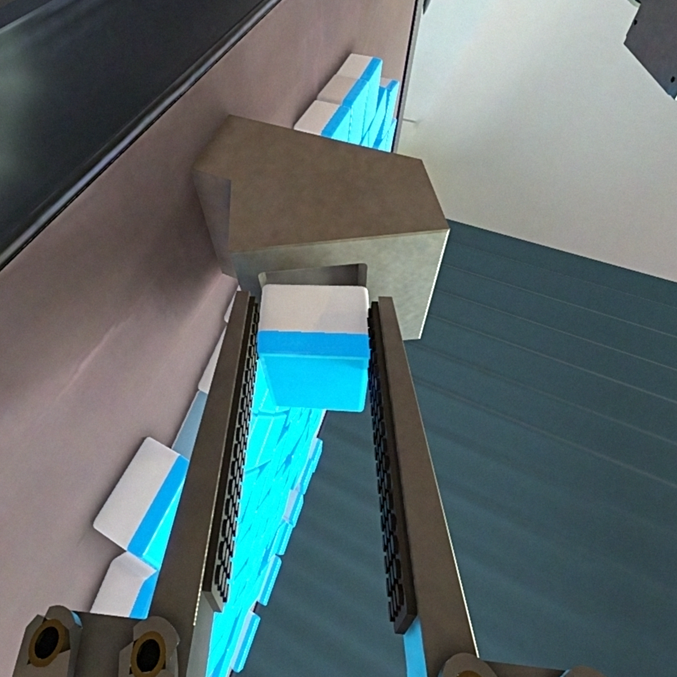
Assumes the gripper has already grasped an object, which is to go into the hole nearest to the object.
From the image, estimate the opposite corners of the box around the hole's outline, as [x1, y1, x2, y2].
[257, 262, 367, 340]

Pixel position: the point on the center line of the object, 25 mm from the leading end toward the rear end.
(315, 385)

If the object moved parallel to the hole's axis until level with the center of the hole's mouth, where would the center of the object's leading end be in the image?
(315, 313)

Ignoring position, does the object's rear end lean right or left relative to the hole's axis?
left

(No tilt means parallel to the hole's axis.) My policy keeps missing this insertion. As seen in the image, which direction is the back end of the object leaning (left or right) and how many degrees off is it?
Left, 7 degrees

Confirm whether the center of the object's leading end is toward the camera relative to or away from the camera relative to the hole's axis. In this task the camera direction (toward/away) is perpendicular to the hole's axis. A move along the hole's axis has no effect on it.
away

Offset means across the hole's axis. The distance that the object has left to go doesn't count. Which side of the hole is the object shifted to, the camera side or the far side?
The far side, 5.7 mm.

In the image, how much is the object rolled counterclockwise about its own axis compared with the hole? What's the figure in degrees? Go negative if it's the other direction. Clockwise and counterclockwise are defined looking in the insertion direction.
-1

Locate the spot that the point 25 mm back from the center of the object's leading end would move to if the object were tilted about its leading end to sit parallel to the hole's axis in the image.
(323, 385)

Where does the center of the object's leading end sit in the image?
(316, 319)

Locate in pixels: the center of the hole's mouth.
(315, 306)

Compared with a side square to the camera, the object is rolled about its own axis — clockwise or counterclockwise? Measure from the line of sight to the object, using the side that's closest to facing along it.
counterclockwise

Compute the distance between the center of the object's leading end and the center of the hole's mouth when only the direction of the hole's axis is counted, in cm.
0.28 cm

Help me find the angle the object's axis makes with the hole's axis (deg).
7 degrees

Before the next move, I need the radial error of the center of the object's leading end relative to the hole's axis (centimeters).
0.57 cm
